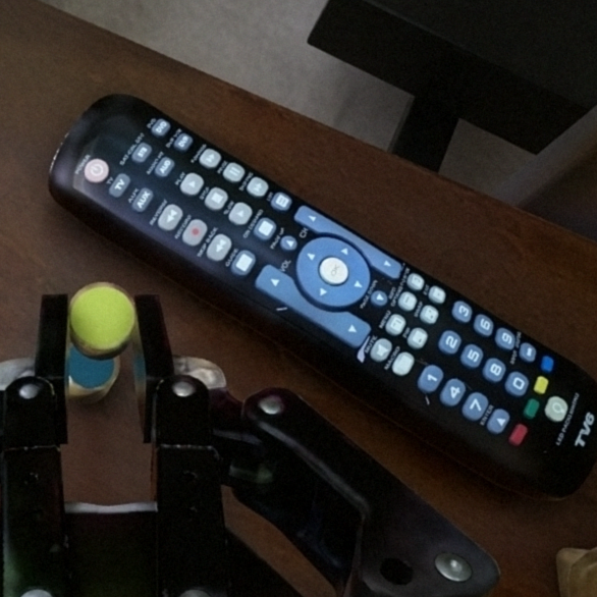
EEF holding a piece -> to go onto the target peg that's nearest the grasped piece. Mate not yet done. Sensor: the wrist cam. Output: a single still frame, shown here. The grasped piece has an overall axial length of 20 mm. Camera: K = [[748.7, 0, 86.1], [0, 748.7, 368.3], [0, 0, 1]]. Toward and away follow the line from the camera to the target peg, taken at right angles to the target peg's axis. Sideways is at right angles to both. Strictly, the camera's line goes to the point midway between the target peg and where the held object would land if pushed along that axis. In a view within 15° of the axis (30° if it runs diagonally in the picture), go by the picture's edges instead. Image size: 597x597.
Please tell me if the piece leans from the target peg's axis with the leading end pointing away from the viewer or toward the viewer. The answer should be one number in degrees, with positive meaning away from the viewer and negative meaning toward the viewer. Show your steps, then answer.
If it were straight, the piece would be seen about 23° from end-on
It's seen about 11° from end-on
Its upper end leans 23 - 11 = 12° toward the viewer, so its leading end points away from the viewer
So: 12
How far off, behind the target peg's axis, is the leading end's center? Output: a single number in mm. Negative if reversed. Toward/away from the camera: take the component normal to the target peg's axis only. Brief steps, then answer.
Leading end at [100, 329], target peg at [92, 361]
Gap along the axis ≈ 21.4 mm
Pushed straight on, it lands at [90, 353]
Its miss has a component of 5.9 px away from the viewer
Scale that way ≈ 2.97 px/mm
Offset = 5.9 / 2.97 = 2.0 mm
So: 2.0
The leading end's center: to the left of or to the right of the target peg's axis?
left
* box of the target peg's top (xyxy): [63, 334, 120, 388]
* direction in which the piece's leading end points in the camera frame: [0.00, 0.15, 0.99]
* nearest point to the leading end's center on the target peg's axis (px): [102, 337]
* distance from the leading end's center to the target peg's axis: 2.5 mm
